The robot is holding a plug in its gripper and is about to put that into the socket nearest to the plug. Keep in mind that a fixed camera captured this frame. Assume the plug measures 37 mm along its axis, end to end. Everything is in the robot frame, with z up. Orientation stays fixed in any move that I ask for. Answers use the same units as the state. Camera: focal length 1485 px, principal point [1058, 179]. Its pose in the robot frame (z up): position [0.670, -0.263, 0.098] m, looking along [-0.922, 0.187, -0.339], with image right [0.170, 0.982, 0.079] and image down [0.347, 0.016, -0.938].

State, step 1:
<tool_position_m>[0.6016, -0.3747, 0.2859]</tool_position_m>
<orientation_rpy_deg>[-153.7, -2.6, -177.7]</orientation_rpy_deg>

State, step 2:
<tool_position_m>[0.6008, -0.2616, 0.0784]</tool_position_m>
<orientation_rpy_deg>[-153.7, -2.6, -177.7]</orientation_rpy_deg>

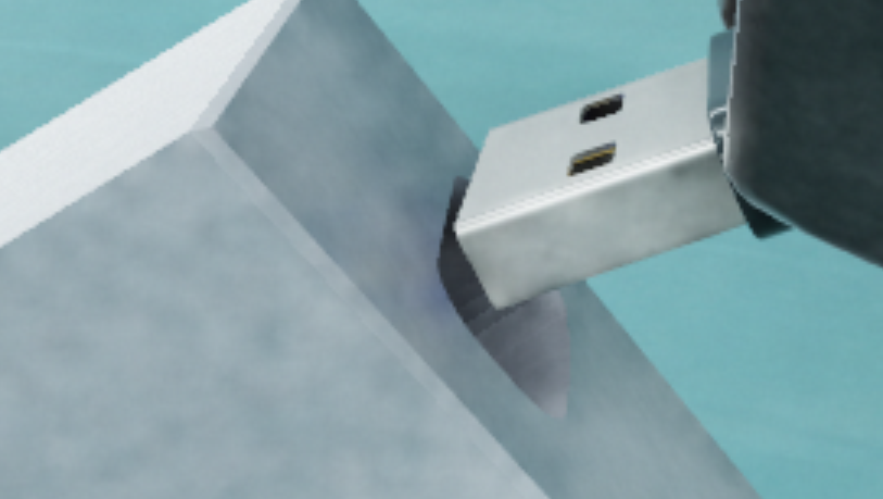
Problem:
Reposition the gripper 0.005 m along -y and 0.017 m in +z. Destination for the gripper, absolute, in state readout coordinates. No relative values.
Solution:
[0.6008, -0.2666, 0.0954]
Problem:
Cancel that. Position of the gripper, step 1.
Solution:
[0.6016, -0.3747, 0.2859]
